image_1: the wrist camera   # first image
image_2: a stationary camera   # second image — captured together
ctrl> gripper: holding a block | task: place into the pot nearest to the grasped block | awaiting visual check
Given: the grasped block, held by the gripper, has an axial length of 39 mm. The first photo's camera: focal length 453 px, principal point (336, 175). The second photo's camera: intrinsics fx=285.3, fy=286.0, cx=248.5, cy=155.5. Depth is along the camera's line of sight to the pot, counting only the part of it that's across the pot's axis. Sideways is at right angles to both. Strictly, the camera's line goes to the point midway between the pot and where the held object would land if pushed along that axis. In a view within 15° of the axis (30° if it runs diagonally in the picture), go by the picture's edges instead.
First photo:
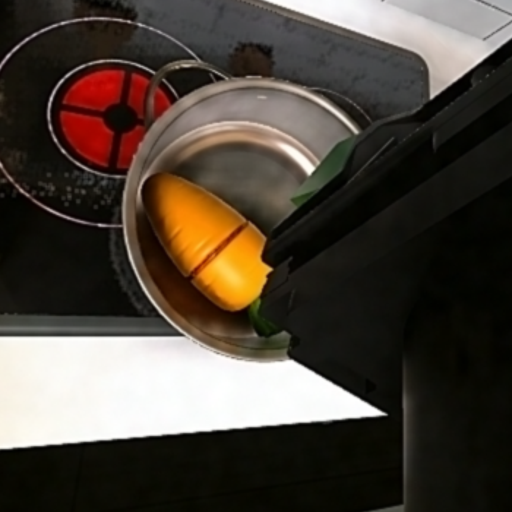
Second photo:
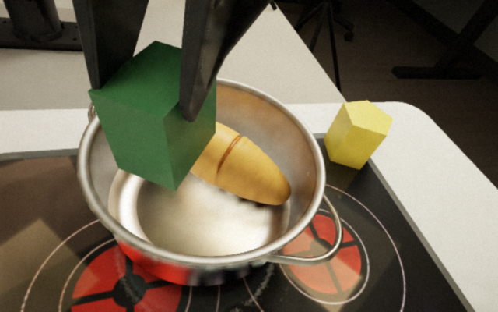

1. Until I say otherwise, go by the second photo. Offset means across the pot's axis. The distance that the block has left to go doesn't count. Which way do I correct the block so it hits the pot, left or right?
right

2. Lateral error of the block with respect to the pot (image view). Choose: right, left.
Left

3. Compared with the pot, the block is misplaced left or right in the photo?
Left

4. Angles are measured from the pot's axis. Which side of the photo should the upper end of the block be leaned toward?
The right.

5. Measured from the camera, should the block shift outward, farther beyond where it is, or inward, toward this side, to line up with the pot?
Outward

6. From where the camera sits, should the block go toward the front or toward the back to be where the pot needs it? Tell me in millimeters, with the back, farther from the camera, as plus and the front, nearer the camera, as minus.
+13.1 mm
